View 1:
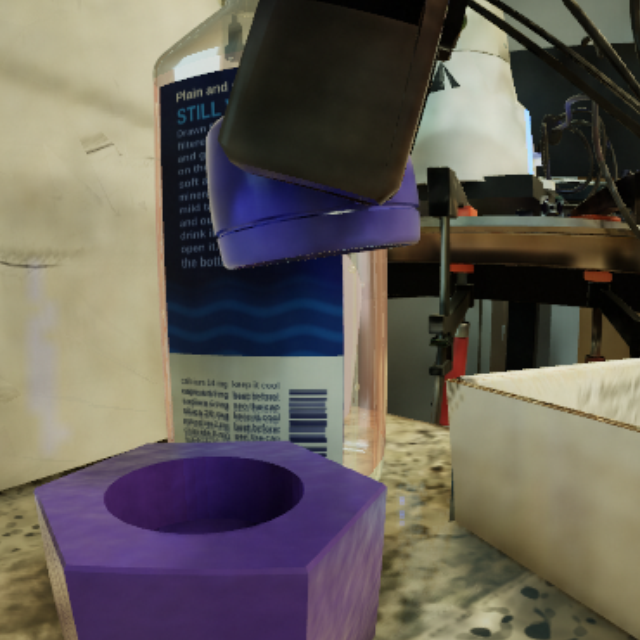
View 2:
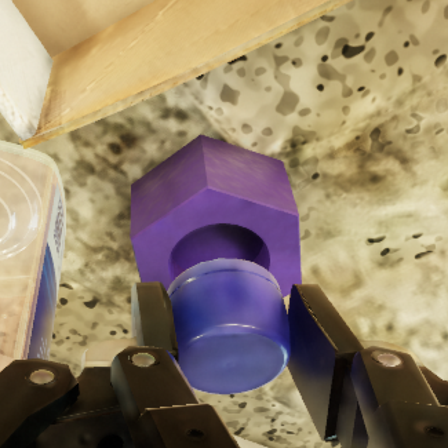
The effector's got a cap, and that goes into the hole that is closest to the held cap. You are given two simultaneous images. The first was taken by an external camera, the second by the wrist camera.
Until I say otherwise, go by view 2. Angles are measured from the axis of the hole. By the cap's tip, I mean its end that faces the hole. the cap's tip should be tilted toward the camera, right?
no
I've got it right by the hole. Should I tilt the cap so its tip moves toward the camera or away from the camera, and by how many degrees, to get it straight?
Tip away from the camera, 7°
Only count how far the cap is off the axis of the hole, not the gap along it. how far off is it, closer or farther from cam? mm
closer, 19.6 mm
